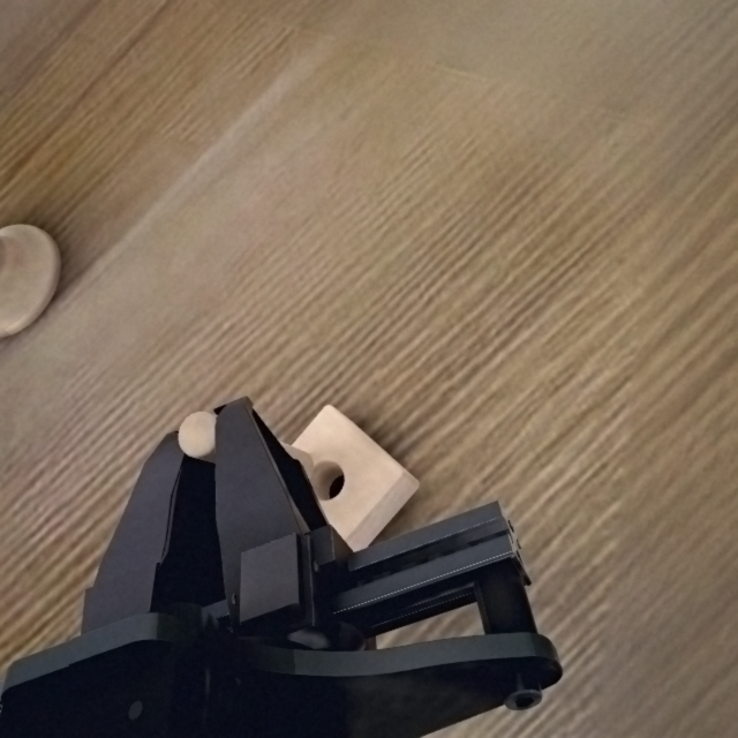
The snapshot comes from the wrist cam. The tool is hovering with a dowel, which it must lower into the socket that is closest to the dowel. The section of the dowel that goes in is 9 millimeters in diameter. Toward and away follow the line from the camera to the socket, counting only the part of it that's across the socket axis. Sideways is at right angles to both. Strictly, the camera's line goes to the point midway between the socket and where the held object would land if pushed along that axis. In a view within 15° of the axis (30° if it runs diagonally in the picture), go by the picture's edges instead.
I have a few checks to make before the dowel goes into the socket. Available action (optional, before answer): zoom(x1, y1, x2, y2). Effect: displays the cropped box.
zoom(250, 420, 380, 550)
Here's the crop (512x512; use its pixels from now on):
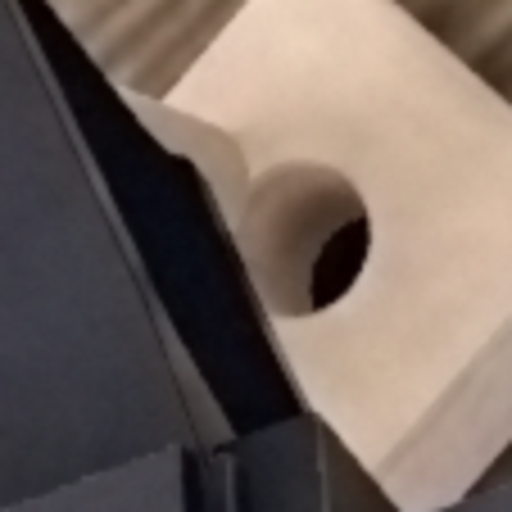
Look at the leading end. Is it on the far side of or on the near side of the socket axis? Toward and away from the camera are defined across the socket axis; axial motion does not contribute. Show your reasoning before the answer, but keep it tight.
Leading end at [185, 189], socket at [293, 238]
Gap along the axis ≈ 4.6 mm
Pushed straight in, it lands at [214, 205]
Its miss has a component of 85.3 px to the far side
Scale that way ≈ 14.08 px/mm
Offset = 85.3 / 14.08 = 6.1 mm
=> far side
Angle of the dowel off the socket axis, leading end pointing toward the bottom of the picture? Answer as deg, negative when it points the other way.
-4
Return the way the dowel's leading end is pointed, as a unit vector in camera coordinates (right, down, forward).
[0.31, 0.25, 0.92]
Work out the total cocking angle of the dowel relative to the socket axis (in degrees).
5
